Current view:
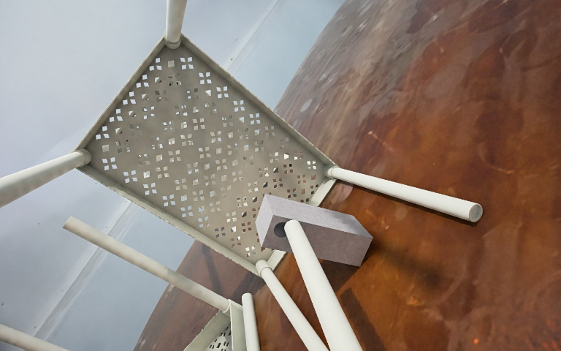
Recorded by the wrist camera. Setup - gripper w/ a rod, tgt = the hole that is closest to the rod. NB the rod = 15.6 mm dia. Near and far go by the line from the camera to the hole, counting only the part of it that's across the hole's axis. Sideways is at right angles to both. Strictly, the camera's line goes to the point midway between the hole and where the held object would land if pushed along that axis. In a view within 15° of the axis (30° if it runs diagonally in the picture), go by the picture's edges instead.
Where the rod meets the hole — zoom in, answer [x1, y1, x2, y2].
[240, 180, 340, 280]
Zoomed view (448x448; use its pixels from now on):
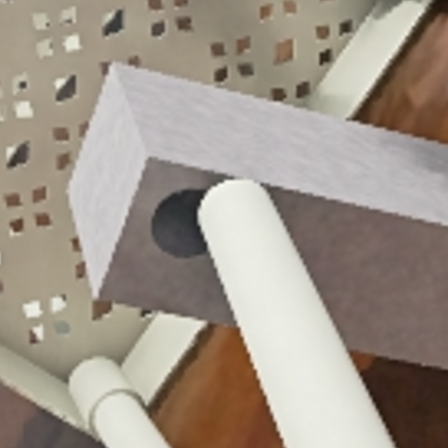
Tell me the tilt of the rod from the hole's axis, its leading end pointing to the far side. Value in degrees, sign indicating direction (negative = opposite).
1
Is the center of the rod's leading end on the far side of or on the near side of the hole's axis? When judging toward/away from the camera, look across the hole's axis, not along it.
Near side
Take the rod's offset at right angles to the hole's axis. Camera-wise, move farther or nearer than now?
Farther
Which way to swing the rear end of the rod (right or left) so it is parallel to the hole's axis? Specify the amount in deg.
Right, 1°
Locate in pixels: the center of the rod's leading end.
(235, 212)
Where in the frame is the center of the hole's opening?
(189, 223)
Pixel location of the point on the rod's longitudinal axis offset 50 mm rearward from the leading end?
(293, 344)
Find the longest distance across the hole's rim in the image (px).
79 px
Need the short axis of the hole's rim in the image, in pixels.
68 px
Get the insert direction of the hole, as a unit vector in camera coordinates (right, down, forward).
[-0.19, -0.33, 0.93]
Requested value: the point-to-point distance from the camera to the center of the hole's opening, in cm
31.0 cm
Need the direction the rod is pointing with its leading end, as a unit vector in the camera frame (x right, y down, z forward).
[-0.17, -0.32, 0.93]
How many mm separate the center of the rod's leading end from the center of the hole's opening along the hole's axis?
6.7 mm
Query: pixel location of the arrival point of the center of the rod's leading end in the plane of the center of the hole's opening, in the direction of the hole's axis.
(228, 197)
